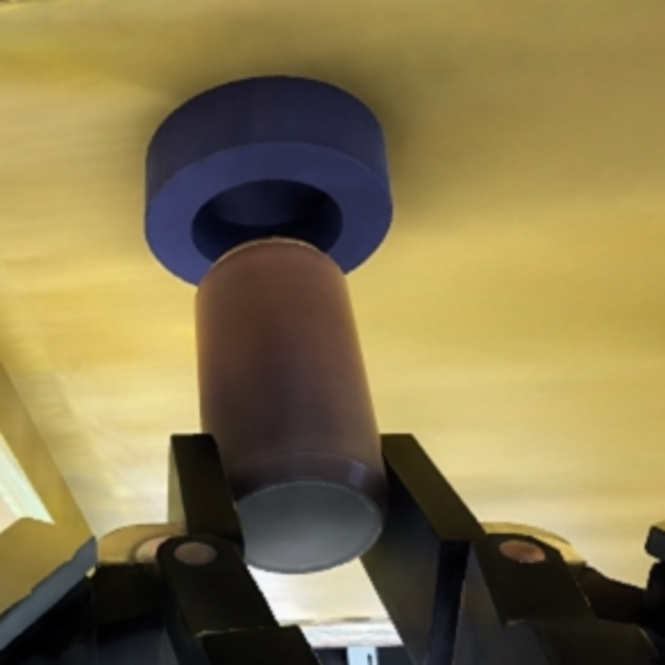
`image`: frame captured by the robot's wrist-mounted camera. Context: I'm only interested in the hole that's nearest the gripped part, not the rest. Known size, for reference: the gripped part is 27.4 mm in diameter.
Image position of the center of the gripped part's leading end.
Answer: [268, 289]

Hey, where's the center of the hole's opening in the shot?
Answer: [266, 229]

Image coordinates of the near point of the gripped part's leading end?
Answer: [265, 234]

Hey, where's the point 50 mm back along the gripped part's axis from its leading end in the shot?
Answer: [297, 506]

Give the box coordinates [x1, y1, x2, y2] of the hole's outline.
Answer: [190, 179, 343, 273]

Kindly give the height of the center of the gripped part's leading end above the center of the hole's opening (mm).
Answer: 15.9 mm

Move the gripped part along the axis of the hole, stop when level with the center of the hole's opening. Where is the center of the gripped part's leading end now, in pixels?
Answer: [265, 219]

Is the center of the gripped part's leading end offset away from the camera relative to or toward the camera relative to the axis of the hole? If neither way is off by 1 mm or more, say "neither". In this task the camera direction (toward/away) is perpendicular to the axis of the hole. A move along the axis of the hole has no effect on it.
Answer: Toward

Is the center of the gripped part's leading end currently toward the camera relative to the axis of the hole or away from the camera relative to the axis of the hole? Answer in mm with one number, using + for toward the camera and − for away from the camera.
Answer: 3.0

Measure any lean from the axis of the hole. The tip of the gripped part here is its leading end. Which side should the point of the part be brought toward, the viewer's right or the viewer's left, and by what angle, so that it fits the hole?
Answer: The viewer's right, 3°

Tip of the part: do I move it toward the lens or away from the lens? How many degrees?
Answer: Toward the lens, 15°

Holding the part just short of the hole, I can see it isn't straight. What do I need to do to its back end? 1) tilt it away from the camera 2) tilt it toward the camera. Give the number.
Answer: 1

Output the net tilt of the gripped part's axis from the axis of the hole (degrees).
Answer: 15 deg
